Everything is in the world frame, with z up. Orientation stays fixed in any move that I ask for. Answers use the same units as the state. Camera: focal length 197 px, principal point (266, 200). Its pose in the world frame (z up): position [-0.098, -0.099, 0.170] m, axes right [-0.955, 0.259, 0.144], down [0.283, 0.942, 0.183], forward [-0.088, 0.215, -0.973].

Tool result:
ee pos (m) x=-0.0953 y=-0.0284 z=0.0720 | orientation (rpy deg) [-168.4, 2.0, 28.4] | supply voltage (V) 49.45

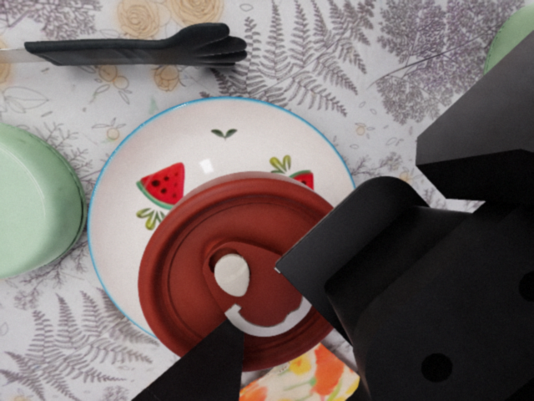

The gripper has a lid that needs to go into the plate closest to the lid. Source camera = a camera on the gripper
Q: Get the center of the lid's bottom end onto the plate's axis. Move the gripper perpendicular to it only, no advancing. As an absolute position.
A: x=-0.0870 y=-0.0350 z=0.0720
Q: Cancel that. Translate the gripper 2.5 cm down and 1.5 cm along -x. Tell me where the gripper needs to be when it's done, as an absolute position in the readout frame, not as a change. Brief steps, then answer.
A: Now at x=-0.0953 y=-0.0284 z=0.0720
Move by x=-0.0150 y=0.0000 z=-0.0250
x: -0.0953 - 0.0150 = -0.1103
y: -0.0284 + 0.0000 = -0.0284
z: 0.0720 - 0.0250 = 0.0470
Answer: x=-0.1103 y=-0.0284 z=0.0470
